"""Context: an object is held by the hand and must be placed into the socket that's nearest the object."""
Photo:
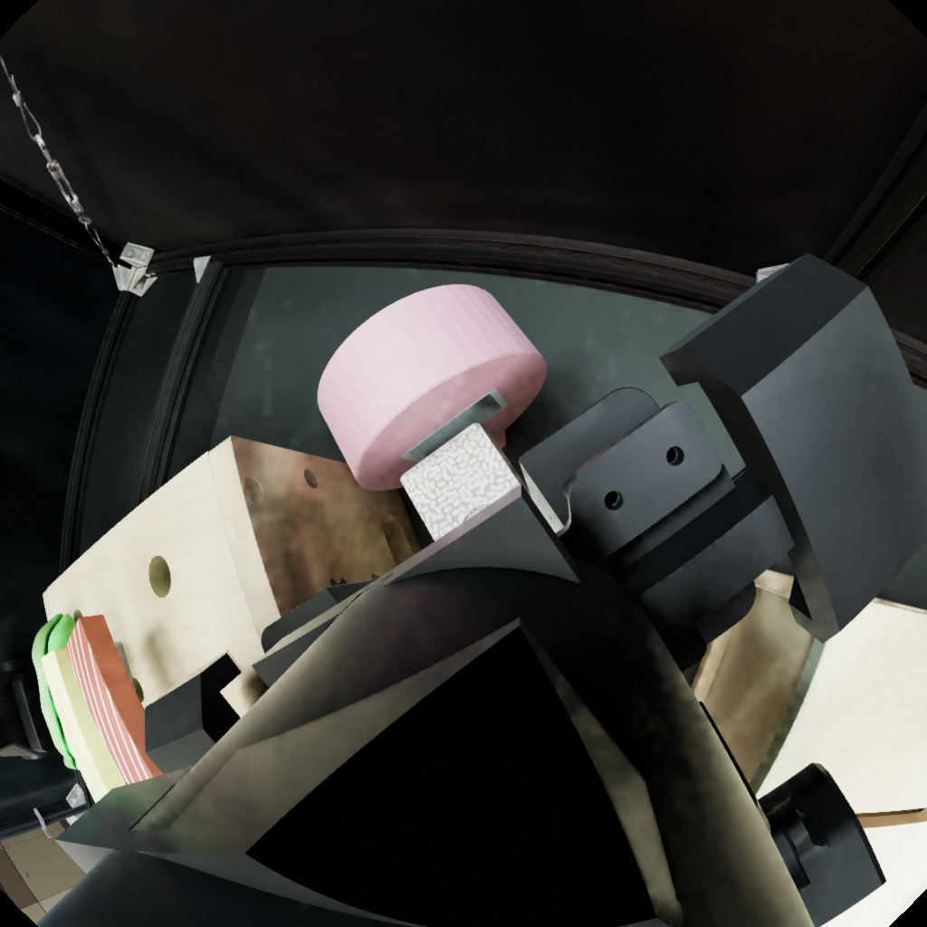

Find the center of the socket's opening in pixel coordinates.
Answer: [456, 429]

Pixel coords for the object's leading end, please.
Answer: [446, 455]

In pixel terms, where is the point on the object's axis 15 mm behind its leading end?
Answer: [466, 486]

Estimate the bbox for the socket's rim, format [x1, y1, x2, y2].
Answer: [407, 392, 501, 460]

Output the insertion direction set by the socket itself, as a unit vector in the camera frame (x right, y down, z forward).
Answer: [-0.52, -0.81, 0.26]

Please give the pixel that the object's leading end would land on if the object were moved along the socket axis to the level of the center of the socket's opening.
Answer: [439, 444]

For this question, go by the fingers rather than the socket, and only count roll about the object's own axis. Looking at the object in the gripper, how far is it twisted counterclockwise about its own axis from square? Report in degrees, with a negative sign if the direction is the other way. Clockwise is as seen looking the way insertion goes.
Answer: -1

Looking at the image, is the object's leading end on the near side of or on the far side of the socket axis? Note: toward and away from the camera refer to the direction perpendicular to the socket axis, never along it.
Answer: far side

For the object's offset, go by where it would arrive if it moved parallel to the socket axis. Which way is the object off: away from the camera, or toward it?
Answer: away

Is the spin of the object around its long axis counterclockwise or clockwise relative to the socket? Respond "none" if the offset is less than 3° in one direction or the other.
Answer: none

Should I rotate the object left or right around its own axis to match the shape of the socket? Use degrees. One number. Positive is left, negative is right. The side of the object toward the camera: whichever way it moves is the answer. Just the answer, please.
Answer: +1

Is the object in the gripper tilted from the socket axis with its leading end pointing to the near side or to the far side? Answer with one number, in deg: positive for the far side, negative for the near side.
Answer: +5
